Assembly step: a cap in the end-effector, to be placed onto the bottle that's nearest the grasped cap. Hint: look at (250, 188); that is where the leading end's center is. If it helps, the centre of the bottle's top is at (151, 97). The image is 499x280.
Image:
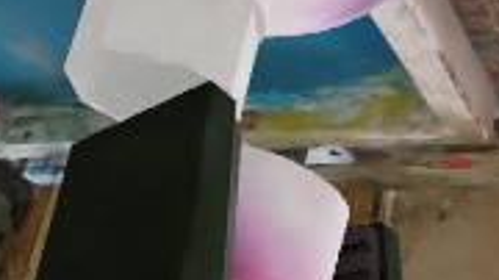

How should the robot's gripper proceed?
Tilt the cap's tail end 5 deg right, pivoting on its leading end. Shift the cap 15.1 mm left and 11.0 mm closer to the camera. Then guide it straight on.
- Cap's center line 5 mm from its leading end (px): (239, 222)
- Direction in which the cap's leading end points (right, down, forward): [0.32, -0.88, 0.34]

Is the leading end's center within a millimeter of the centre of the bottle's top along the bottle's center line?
No
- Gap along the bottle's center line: 4.2 mm
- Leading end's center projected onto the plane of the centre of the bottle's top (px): (257, 159)
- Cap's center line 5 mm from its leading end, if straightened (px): (242, 223)
